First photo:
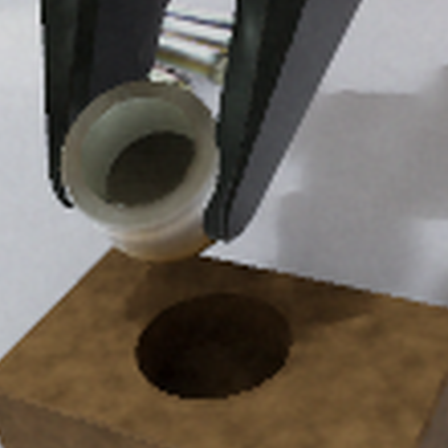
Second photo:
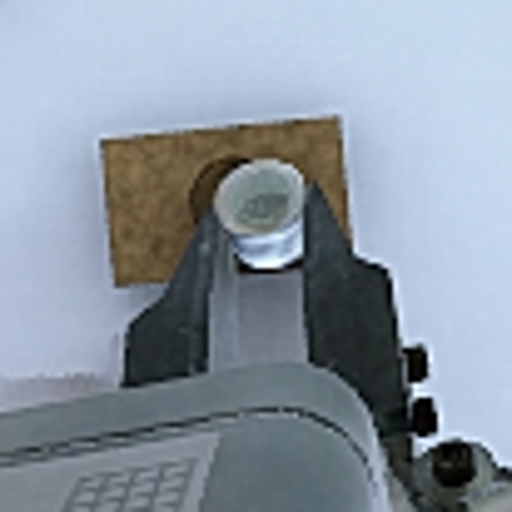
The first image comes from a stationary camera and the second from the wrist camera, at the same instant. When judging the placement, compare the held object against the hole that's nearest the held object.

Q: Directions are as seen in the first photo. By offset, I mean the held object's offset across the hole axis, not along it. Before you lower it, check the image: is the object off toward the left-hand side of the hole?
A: Yes
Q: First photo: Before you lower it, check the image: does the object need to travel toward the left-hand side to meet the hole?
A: No
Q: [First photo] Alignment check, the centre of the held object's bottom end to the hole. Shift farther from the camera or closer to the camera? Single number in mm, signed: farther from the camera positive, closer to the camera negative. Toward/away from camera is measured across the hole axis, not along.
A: -9.7
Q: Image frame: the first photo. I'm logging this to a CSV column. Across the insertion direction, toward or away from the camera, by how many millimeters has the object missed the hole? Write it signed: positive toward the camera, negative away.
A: -9.7
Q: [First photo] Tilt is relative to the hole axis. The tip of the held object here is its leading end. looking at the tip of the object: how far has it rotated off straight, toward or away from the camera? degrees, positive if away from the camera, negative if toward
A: +32°
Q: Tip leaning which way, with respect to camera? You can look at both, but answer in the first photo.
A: Away from the camera.
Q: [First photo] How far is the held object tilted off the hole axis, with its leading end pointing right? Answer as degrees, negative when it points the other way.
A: 12
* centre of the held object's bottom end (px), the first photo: [173, 202]
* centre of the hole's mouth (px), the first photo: [213, 342]
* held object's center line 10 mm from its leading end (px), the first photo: [142, 159]
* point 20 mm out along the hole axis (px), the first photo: [185, 171]
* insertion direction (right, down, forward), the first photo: [0.10, 0.78, 0.61]
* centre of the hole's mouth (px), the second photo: [234, 201]
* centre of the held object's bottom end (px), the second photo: [274, 235]
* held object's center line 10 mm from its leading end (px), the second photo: [261, 201]
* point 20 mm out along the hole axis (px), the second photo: [226, 195]
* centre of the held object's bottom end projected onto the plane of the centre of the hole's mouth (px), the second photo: [276, 237]
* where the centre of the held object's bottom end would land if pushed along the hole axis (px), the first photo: [188, 287]
